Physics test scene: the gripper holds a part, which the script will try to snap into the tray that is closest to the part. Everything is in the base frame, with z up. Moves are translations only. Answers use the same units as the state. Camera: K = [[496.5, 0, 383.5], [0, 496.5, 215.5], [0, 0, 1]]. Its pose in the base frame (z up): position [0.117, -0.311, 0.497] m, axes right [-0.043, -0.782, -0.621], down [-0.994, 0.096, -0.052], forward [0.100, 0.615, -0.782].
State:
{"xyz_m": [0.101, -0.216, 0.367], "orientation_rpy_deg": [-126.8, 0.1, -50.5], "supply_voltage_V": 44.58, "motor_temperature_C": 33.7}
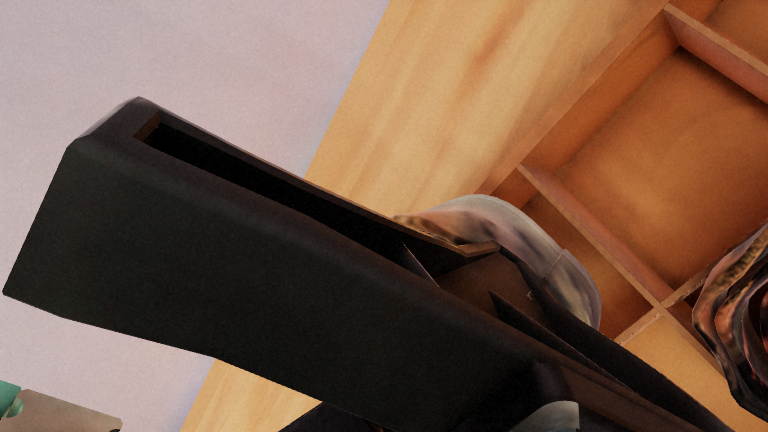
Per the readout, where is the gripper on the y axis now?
-0.216 m
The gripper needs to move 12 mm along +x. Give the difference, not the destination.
[0.012, 0.000, 0.000]
